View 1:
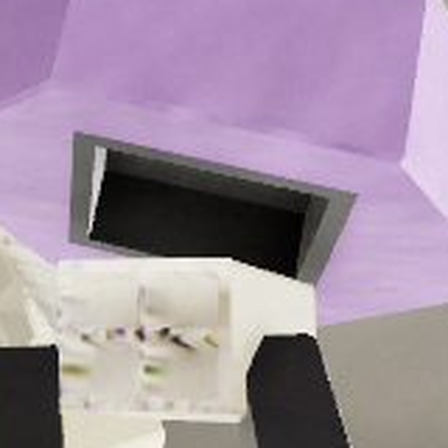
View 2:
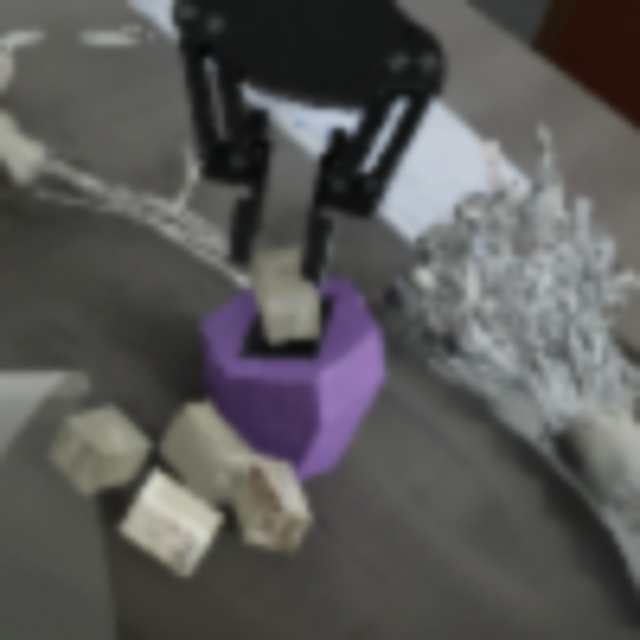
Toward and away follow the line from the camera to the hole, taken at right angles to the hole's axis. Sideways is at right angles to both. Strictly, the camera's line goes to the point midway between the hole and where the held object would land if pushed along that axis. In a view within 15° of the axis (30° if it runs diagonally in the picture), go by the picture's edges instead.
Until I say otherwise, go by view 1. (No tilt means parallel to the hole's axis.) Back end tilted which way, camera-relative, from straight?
Away from the camera.

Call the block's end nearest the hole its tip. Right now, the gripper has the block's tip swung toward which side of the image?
Left

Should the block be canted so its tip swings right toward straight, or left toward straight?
Right
